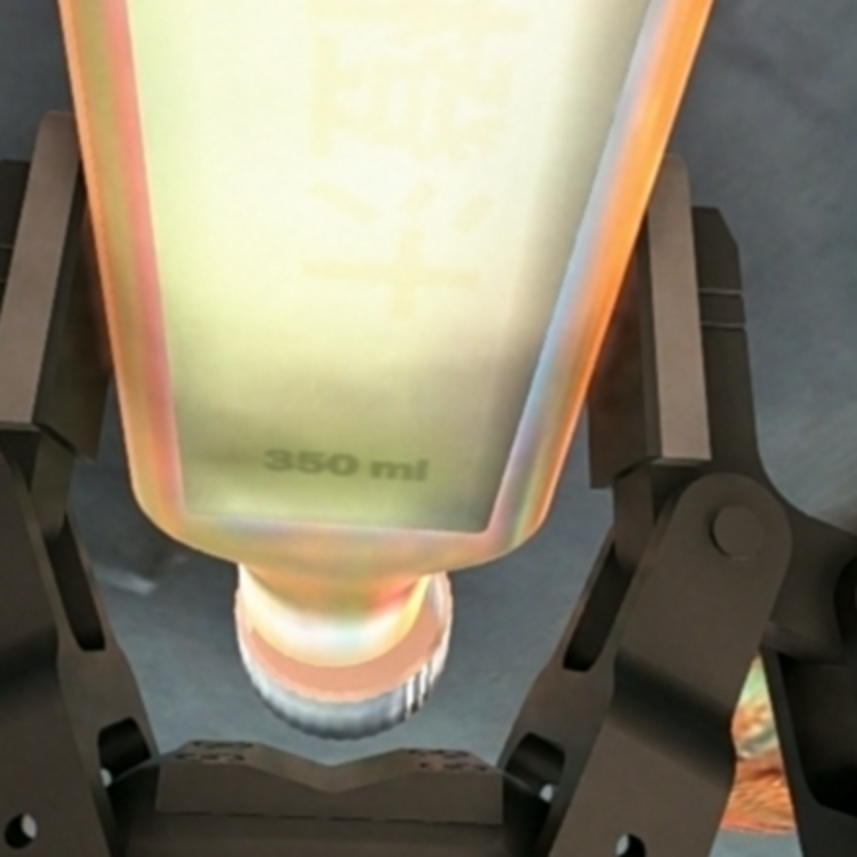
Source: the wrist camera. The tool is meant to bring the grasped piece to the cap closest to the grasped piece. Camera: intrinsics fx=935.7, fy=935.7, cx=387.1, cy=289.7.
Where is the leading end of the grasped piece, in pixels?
[333, 580]
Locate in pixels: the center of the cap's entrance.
[343, 596]
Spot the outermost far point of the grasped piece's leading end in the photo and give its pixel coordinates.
[332, 505]
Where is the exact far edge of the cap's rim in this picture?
[341, 512]
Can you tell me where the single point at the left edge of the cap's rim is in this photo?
[242, 600]
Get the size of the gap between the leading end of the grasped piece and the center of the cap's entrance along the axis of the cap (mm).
6 mm
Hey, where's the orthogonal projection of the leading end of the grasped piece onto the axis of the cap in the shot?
[343, 579]
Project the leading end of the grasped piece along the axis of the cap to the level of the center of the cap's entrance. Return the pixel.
[333, 596]
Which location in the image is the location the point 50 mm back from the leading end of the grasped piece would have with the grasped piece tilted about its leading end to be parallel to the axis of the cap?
[328, 392]
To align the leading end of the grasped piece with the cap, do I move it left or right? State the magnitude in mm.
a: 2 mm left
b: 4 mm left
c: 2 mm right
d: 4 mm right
c
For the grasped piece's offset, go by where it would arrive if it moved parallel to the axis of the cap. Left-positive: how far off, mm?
2 mm
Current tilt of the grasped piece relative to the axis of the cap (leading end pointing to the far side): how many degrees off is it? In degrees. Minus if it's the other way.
0.4
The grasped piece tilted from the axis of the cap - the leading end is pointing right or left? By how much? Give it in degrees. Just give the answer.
Left, 3.5°
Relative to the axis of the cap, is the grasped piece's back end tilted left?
No
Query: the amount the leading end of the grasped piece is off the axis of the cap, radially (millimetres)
2 mm
